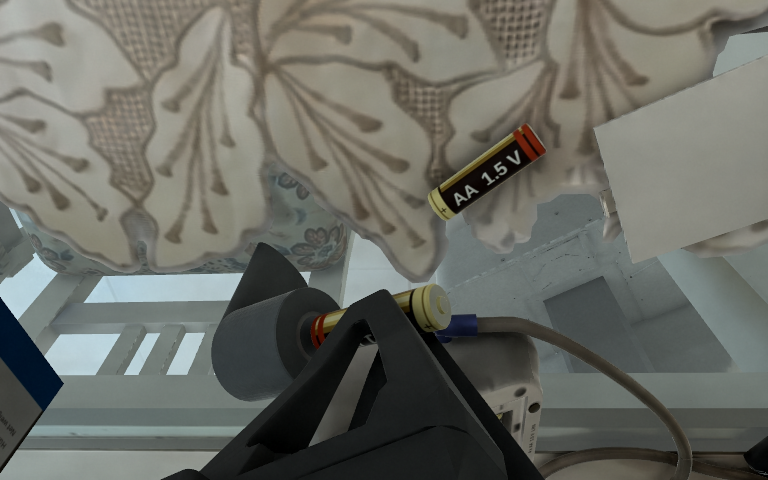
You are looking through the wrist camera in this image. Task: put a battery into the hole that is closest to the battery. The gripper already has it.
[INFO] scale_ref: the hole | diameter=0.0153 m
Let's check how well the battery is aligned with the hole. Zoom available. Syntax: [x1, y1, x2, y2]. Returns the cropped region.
[230, 240, 400, 410]
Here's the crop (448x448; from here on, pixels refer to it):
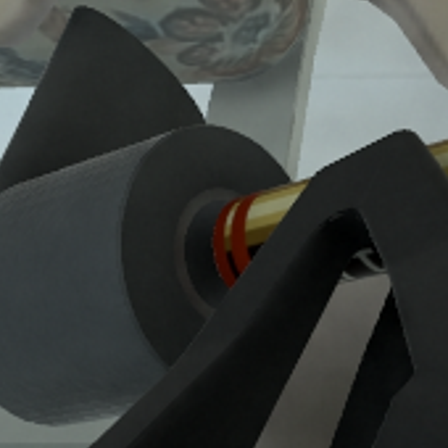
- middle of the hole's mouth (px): (227, 256)
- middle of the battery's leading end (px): (245, 250)
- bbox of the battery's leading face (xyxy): [208, 198, 280, 303]
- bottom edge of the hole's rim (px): (239, 313)
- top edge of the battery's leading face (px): (234, 198)
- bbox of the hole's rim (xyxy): [184, 200, 267, 313]
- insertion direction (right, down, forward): [-0.77, 0.29, 0.57]
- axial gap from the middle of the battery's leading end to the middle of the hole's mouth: 1 mm
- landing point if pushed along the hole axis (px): (238, 252)
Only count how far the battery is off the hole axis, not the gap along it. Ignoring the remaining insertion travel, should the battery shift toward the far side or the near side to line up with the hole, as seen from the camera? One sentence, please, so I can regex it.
It should shift toward the near side.
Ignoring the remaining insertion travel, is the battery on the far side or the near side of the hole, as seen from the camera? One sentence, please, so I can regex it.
It is on the far side.
